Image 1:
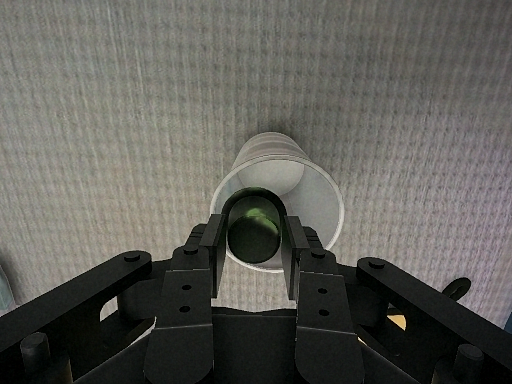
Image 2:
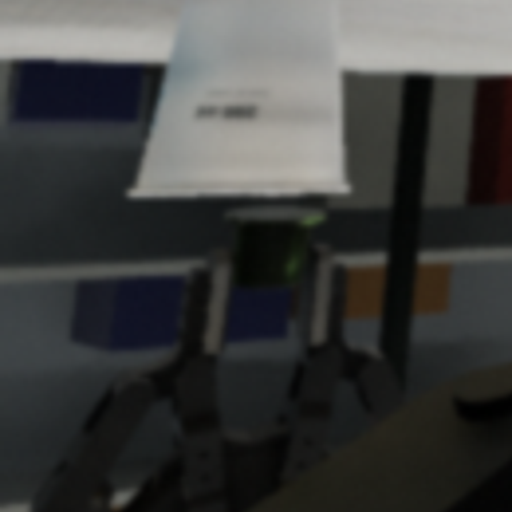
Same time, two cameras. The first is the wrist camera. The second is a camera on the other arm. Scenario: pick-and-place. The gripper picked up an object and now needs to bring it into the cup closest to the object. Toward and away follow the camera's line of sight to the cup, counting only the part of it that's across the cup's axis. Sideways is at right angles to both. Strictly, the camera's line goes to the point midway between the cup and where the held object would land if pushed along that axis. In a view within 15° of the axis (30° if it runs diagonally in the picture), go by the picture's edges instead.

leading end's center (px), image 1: (254, 218)
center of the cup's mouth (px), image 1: (276, 219)
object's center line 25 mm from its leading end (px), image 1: (254, 237)
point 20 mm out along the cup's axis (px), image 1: (279, 239)
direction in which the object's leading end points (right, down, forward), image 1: [-0.01, -0.26, 0.96]
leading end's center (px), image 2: (275, 213)
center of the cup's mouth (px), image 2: (243, 192)
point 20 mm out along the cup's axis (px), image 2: (237, 244)
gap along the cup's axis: 8.4 mm
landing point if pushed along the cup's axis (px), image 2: (278, 192)
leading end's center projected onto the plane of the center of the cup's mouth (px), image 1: (253, 211)

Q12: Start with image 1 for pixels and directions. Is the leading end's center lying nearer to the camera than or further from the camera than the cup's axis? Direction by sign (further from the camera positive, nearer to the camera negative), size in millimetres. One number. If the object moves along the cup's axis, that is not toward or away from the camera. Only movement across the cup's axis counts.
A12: -6.1

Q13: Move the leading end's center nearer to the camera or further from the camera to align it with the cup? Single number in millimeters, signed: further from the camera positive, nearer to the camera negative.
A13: 6.1

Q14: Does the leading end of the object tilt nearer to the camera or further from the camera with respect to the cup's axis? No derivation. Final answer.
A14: further

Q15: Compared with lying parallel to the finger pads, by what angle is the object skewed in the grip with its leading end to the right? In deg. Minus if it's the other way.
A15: -0.4

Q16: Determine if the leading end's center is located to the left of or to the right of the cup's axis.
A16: left

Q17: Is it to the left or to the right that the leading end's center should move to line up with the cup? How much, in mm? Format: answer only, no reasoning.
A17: right, 12.0 mm

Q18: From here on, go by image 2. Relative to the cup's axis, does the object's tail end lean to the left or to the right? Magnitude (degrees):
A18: left, 0.9°

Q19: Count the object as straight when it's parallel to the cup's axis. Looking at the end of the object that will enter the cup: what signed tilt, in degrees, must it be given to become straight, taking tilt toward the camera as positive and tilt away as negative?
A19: -9.6°

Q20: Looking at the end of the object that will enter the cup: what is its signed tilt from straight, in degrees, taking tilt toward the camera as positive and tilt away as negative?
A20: 9.6°
